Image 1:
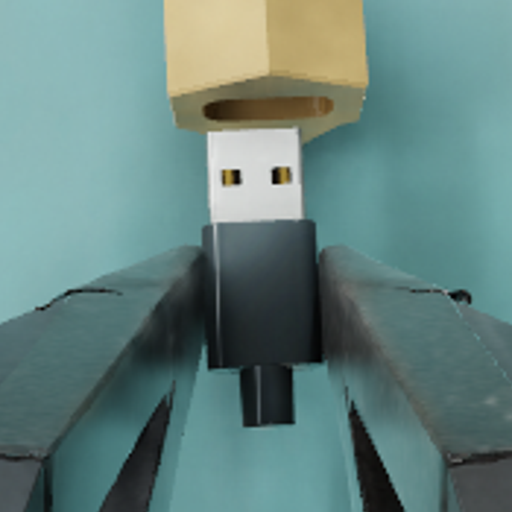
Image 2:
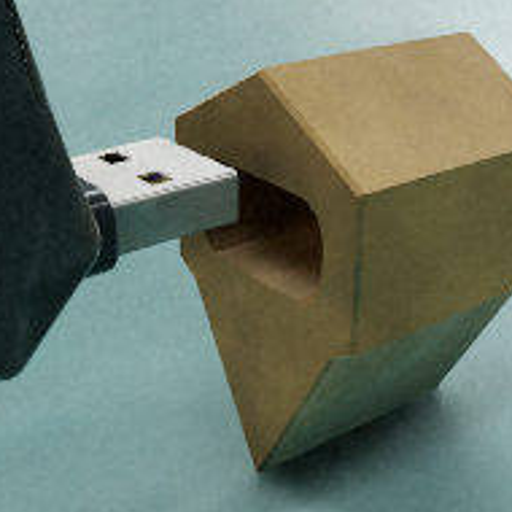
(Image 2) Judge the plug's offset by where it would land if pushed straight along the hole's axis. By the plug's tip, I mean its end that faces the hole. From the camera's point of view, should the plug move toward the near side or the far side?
Toward the far side.

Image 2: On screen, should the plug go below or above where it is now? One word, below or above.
below

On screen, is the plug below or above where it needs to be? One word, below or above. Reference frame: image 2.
above
